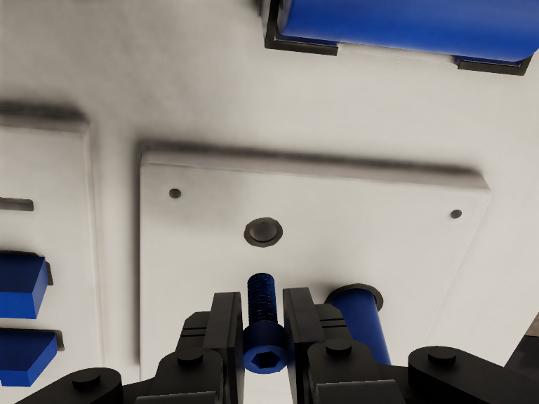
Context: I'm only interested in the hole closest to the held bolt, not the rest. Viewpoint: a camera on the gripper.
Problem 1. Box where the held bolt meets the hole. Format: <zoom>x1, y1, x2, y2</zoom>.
<zoom>170, 174, 400, 404</zoom>
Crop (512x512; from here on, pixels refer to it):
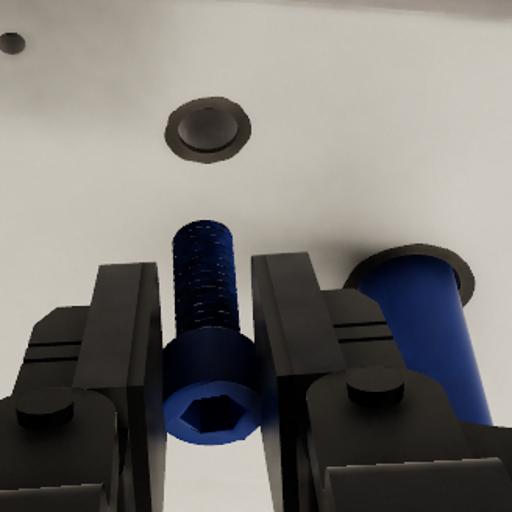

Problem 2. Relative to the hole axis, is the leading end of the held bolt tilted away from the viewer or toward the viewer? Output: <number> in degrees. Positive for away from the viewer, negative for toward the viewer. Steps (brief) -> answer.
Leading end at (202, 238)
20 mm back along its center line: (209, 357)
If it were straight, that would be at (209, 358)
The difference has a component of 0.4 px toward the viewer
At about 5.24 px/mm, that's 0.4 / 5.24 = 0.1 mm
Its tail end leans asin(0.1 / 20) = 0° that way
So: 0

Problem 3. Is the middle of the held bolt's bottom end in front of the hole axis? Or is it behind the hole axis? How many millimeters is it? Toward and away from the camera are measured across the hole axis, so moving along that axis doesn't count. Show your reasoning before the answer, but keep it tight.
Leading end at (202, 238), hole at (208, 131)
Gap along the axis ≈ 19.9 mm
Pushed straight in, it lands at (196, 139)
Its miss has a component of 8.0 px away from the viewer
Scale that way ≈ 5.12 px/mm
Offset = 8.0 / 5.12 = 1.6 mm
So: behind, 1.6 mm

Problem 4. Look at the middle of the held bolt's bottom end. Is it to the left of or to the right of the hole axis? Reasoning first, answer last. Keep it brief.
Leading end at (202, 238), hole at (208, 131)
Gap along the axis ≈ 19.9 mm
Pushed straight in, it lands at (196, 139)
Its miss has a component of 12.7 px to the left
Scale that way ≈ 6.84 px/mm
Offset = 12.7 / 6.84 = 1.9 mm
So: left
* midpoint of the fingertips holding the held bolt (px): (209, 359)
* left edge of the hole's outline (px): (177, 133)
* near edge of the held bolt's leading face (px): (200, 217)
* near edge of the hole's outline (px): (206, 107)
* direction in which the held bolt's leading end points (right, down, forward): [-0.06, -0.62, 0.78]
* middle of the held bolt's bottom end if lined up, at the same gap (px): (215, 229)
